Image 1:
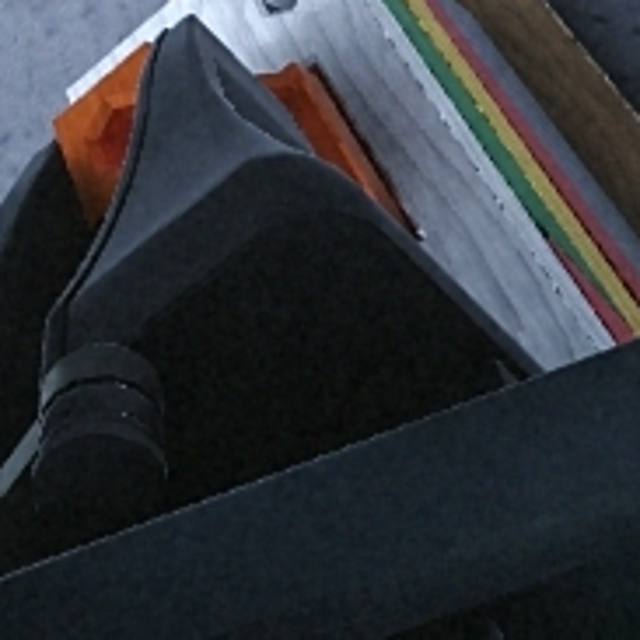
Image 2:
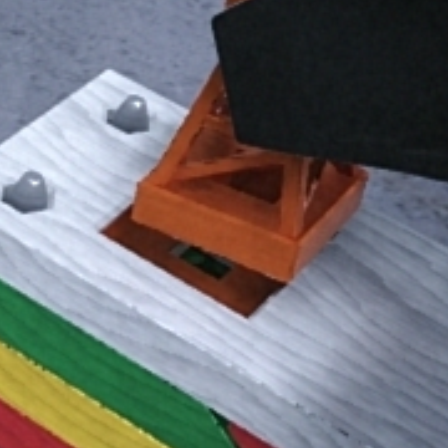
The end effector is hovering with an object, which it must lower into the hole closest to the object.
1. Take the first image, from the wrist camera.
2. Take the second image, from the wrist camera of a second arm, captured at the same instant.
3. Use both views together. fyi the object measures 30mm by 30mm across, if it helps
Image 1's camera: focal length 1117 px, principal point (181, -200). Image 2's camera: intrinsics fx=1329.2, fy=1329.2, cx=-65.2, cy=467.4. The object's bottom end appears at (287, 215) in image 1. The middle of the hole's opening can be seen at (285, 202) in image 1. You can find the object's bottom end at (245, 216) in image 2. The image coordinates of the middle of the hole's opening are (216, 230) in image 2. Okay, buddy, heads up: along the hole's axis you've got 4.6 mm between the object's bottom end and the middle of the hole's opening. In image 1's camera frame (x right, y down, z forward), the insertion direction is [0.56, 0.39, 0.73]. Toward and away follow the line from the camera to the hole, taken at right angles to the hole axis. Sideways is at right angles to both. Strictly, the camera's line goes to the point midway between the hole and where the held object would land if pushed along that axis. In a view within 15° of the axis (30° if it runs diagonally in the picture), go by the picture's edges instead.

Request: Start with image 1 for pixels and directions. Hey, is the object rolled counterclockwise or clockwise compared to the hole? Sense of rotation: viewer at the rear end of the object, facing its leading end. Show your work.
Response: Across its leading end, its midline runs from (212, 277) to (365, 152)
Matched to the hole, that would run from (210, 273) to (367, 156)
So it's rolled about 2° counterclockwise
Answer: counterclockwise
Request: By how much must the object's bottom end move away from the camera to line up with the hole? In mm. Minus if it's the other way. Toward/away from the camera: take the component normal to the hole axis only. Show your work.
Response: Image 1: leading end at (287, 215), hole at (285, 202)
Image 2: leading end at (245, 216), hole at (216, 230)
Let g be the gap along the axis, d the offset away from image 1's camera, and s the offset downward in image 1
s ≈ 1.7 mm
In image 1 it looks -0.8 mm out along the axis: 0.51 g + 0.86 d - 0.01 s = -0.8
In image 2 it looks 3.7 mm out along the axis: 0.8 g - 0.26 d - 0.54 s = 3.7
Solving: g = 4.6 mm, d = -3.6 mm
Answer: 3.6
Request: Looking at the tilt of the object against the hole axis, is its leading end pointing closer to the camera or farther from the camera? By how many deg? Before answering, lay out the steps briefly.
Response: If it were straight, the object would be seen about 30° from end-on
It's seen about 34° from end-on
Its rear end leans 34 - 30 = 4° farther from the camera, so its leading end points closer to the camera
Answer: 4° closer
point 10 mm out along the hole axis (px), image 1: (251, 193)
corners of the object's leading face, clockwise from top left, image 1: (176, 194), (318, 76), (418, 241), (253, 372)
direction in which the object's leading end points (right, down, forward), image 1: [0.57, 0.50, 0.65]
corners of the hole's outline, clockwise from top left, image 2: (93, 228), (187, 151), (335, 232), (248, 318)
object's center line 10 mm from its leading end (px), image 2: (257, 166)
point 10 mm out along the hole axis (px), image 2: (232, 185)
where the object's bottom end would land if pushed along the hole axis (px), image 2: (237, 237)
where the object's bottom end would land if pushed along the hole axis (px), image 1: (302, 219)
